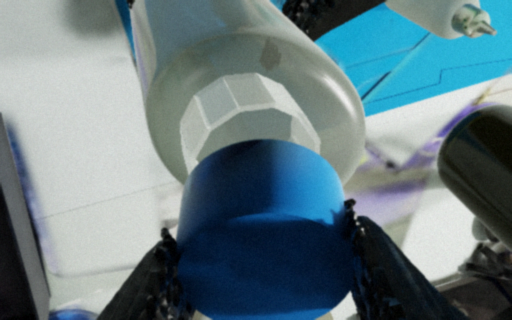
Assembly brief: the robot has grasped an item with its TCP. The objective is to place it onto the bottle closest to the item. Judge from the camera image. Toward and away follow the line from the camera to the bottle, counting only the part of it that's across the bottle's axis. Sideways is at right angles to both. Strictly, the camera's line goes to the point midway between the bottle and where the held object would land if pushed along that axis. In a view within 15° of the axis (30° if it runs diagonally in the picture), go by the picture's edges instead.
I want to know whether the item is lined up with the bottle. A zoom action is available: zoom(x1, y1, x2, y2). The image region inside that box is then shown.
zoom(120, 60, 380, 320)
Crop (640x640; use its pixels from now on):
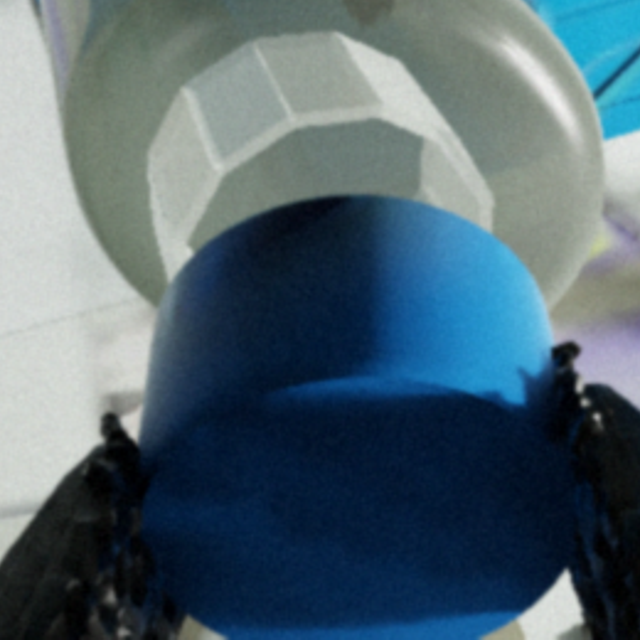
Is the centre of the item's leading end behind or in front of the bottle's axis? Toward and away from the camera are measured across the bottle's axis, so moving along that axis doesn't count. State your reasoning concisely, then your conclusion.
Leading end at (351, 356), bottle at (337, 257)
Gap along the axis ≈ 6.0 mm
Pushed straight on, it lands at (335, 320)
Its miss has a component of 56.7 px away from the viewer
Scale that way ≈ 8.09 px/mm
Offset = 56.7 / 8.09 = 7.0 mm
Answer: Behind
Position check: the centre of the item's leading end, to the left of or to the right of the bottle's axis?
Left
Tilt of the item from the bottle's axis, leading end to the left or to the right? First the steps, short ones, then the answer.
Leading end at (351, 356)
20 mm back along its center line: (360, 521)
If it were straight, that would be at (416, 501)
The difference has a component of 59.5 px to the left
At about 12.1 px/mm, that's 59.5 / 12.1 = 4.9 mm
Its tail end leans asin(4.9 / 20) = 14° that way, so its leading end points to the right
Answer: Right
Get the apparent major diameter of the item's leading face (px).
399
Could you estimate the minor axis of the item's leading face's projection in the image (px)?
293
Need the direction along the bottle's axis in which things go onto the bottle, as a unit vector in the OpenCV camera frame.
[-0.26, -0.52, 0.81]
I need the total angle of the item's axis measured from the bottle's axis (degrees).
14
